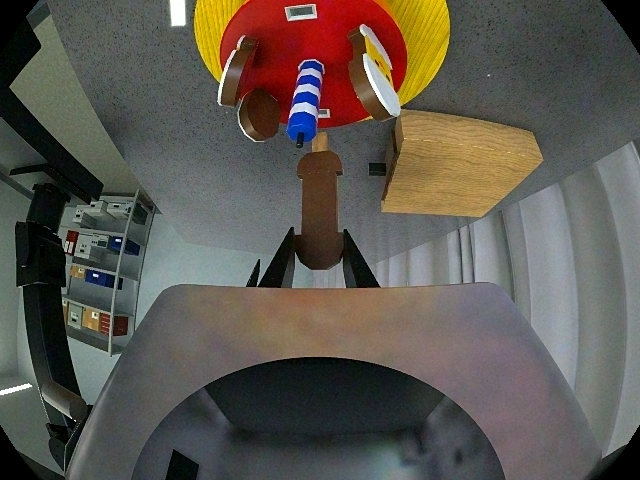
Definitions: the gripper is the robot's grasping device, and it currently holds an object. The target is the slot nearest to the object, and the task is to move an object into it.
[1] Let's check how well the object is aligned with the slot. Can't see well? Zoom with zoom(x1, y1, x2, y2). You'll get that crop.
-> zoom(280, 90, 380, 190)
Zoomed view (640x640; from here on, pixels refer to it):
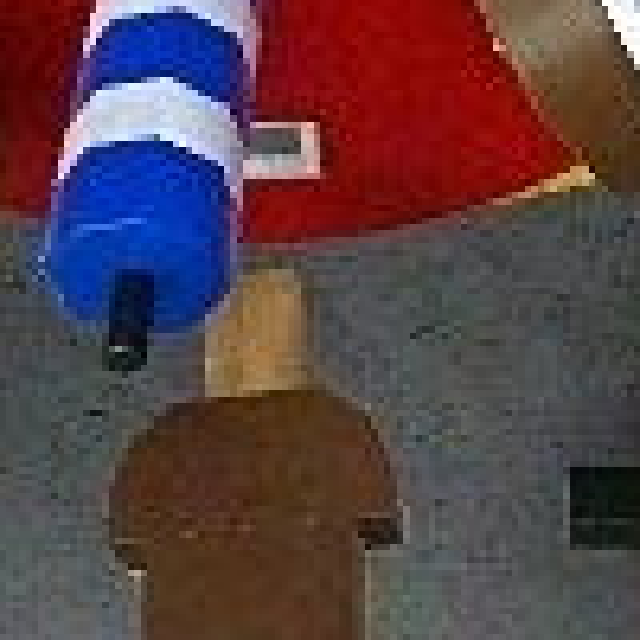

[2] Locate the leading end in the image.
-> (256, 273)

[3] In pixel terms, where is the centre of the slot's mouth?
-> (249, 151)

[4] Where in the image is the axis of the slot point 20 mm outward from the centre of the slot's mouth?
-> (236, 296)

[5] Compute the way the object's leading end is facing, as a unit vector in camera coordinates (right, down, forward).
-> [0.00, -0.98, 0.18]

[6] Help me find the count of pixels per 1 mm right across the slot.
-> 9.9

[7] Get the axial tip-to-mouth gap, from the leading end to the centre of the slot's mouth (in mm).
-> 15.0 mm

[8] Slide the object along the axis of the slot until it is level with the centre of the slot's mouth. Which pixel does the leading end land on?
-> (265, 168)

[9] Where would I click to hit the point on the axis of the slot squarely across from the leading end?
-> (239, 257)

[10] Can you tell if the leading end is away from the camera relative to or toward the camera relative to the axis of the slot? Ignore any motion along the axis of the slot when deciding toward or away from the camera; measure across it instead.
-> Away

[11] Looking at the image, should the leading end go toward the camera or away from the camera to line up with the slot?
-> Toward

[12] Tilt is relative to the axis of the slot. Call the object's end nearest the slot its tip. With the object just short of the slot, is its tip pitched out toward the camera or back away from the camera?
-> Out toward the camera

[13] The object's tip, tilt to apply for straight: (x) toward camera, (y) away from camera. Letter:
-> y

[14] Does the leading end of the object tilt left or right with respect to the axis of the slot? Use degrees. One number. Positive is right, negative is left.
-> -4

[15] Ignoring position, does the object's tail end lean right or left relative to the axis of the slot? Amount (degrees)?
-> Right, 4°
